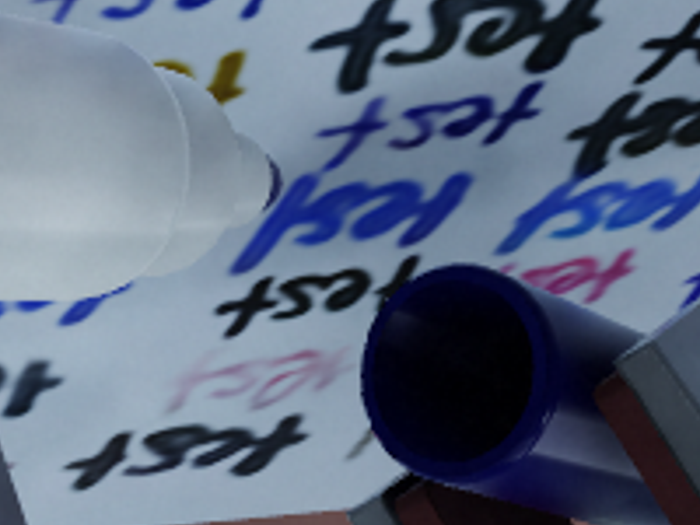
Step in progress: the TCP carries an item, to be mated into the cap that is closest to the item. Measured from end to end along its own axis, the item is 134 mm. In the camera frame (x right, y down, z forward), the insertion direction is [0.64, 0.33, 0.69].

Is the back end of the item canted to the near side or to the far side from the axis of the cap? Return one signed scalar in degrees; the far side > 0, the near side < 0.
-10

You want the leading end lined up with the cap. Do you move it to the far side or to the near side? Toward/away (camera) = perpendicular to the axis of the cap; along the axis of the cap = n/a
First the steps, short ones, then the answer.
Leading end at (273, 184), cap at (451, 370)
Gap along the axis ≈ 30.5 mm
Pushed straight in, it lands at (495, 274)
Its miss has a component of 11.2 px to the near side
Scale that way ≈ 11.92 px/mm
Offset = 11.2 / 11.92 = 0.9 mm
So: Far side

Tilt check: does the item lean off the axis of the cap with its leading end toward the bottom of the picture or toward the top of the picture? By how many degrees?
Up, 7°

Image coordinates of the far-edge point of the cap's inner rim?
(377, 341)

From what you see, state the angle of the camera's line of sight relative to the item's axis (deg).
26°

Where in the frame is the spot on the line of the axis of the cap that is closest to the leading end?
(223, 290)
